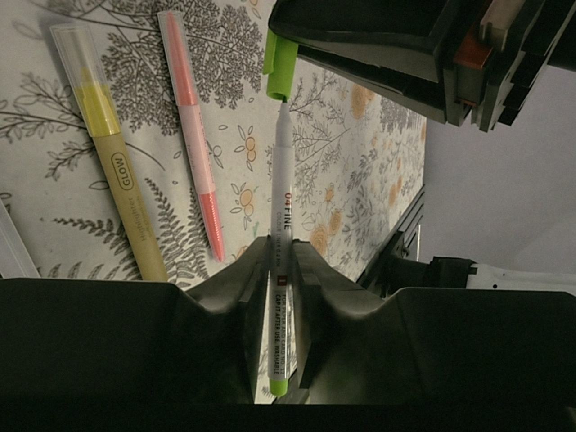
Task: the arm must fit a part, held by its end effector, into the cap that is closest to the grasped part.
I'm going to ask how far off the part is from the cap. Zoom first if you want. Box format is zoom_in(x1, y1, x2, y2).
zoom_in(240, 70, 340, 170)
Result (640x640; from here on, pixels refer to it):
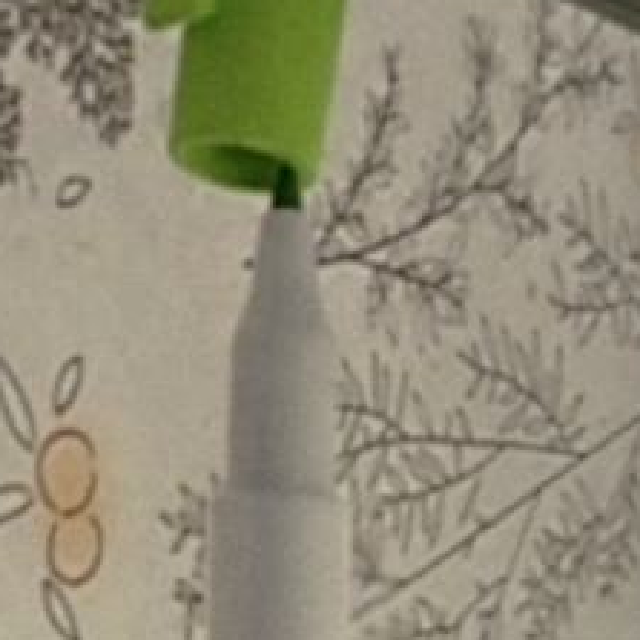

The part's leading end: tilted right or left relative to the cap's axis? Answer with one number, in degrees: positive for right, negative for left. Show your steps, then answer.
Leading end at (287, 165)
20 mm back along its center line: (280, 453)
If it were straight, that would be at (243, 449)
The difference has a component of 37.5 px right
At about 14.25 px/mm, that's 37.5 / 14.25 = 2.6 mm
Its back end leans asin(2.6 / 20) = 7° that way, so its leading end points left
Final answer: -7

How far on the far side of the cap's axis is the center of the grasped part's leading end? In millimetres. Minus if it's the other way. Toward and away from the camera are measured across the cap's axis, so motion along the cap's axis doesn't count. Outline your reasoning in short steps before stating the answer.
Leading end at (287, 165), cap at (242, 166)
Gap along the axis ≈ 0.5 mm
Pushed straight in, it lands at (288, 158)
Its miss has a component of 16.3 px towards the camera
Scale that way ≈ 4.83 px/mm
Offset = 16.3 / 4.83 = 3.4 mm
Final answer: -3.4

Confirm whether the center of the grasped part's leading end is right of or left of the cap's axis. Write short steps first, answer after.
Leading end at (287, 165), cap at (242, 166)
Gap along the axis ≈ 0.5 mm
Pushed straight in, it lands at (288, 158)
Its miss has a component of 44.6 px right
Scale that way ≈ 14.16 px/mm
Offset = 44.6 / 14.16 = 3.1 mm
Final answer: right

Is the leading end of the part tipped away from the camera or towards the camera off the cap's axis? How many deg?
away, 1°

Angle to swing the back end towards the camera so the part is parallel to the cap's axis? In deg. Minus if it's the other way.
-1

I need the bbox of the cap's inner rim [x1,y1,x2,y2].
[184, 143, 299, 188]

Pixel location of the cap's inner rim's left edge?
(184, 155)

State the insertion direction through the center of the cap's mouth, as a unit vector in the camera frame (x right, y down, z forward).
[0.15, -0.99, -0.02]

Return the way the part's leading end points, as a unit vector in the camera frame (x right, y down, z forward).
[0.02, -1.00, -0.02]
